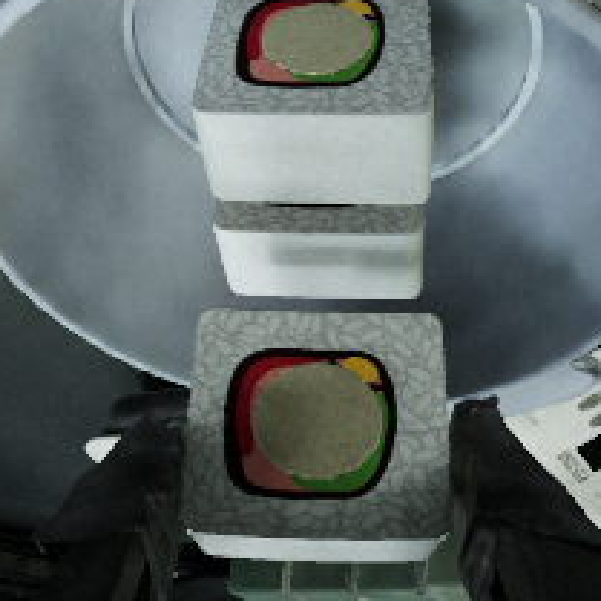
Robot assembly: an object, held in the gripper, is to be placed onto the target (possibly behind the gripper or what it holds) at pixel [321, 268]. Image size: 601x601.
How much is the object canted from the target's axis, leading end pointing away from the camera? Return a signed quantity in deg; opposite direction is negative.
-5
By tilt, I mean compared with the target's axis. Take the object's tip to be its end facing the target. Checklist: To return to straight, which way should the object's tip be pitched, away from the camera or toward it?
The tip should be pitched 5° away from the camera.
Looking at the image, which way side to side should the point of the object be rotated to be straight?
Right
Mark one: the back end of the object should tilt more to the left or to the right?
left
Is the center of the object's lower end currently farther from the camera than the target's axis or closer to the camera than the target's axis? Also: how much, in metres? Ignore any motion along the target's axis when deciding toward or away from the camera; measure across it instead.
0.0158 m closer
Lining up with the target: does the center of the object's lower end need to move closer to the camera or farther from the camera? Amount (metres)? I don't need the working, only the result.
0.0158 m farther
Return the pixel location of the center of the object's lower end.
[320, 225]
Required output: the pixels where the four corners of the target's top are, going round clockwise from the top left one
[215, 230], [420, 234], [419, 300], [234, 295]
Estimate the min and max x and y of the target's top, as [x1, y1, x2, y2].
[215, 230, 420, 300]
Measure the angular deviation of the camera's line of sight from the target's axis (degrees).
56
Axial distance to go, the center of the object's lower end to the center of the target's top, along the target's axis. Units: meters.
0.0021 m
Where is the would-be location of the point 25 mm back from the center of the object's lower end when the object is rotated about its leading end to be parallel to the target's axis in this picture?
[307, 355]
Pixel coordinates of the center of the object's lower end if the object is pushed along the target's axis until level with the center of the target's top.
[321, 216]
